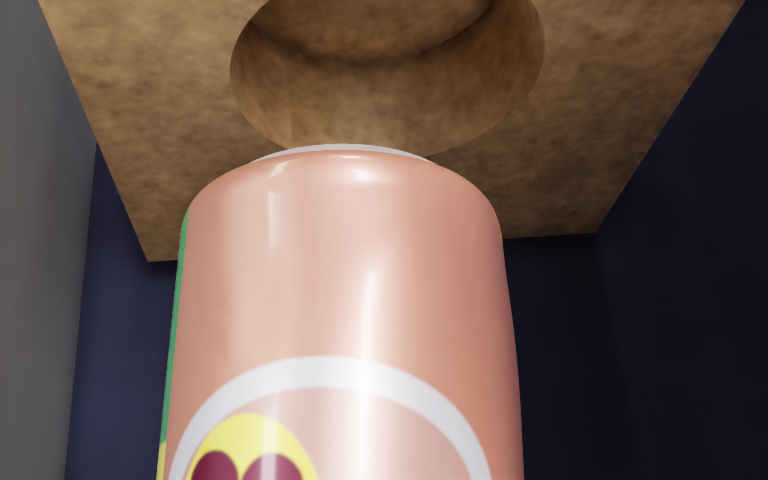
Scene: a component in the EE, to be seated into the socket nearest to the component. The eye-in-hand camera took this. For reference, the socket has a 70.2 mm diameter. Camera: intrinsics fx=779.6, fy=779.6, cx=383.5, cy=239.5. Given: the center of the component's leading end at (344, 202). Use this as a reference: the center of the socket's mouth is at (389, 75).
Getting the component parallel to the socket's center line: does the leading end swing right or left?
Left
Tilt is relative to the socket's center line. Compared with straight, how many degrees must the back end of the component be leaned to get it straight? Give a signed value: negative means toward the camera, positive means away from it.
-5°
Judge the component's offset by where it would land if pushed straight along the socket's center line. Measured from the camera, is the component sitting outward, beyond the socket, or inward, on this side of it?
Outward
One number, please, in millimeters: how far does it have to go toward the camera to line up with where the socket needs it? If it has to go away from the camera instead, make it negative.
+6 mm
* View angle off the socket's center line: 50 degrees
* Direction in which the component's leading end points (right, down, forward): [-0.01, -0.92, 0.39]
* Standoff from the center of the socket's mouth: 28 mm
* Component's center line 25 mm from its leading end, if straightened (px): (356, 310)
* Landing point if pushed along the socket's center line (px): (334, 99)
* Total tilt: 8 degrees
